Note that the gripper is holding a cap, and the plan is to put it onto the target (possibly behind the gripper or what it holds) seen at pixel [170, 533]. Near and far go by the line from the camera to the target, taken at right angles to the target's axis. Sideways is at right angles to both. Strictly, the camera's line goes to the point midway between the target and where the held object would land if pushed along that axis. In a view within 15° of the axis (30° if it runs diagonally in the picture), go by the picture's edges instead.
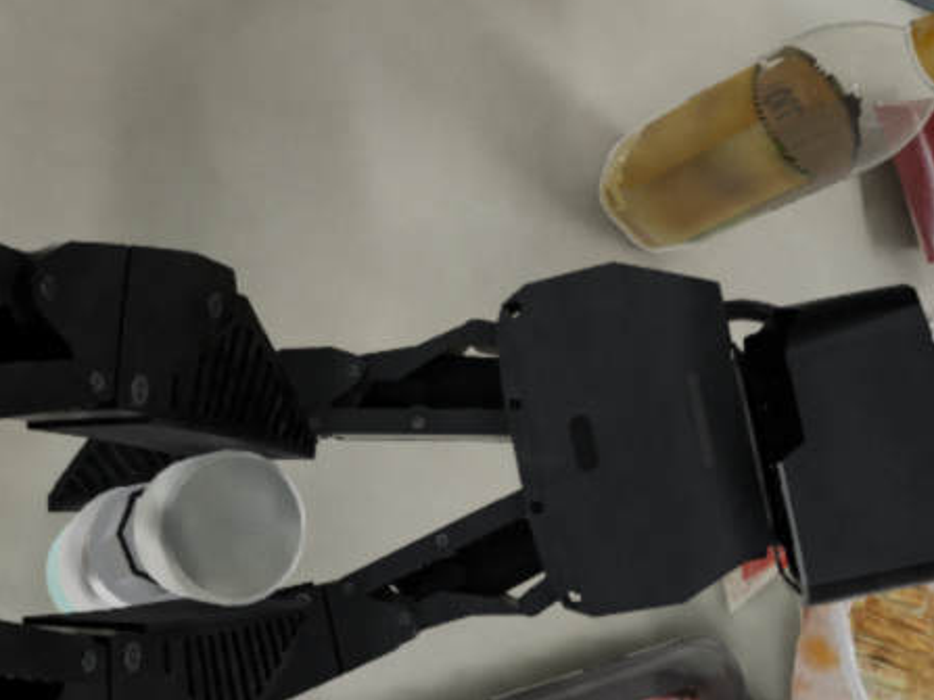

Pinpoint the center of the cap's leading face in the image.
[200, 528]
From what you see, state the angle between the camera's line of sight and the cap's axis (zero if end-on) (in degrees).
16.0°
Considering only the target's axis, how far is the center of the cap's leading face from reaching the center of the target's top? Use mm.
Unclear from nearly end-on: roughly 0 to 13 mm. A look from the side would help.
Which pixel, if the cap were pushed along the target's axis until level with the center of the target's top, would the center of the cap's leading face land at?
[192, 532]
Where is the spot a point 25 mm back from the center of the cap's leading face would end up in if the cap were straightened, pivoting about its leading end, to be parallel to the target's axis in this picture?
[232, 512]
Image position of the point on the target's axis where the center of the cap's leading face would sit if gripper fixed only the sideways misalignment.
[178, 529]
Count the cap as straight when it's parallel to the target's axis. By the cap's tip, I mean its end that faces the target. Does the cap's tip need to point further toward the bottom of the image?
Yes
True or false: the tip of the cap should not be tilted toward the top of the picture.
True
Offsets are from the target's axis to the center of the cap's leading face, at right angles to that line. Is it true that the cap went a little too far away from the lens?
Yes
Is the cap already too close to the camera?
No
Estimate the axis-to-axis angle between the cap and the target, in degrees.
7.1°
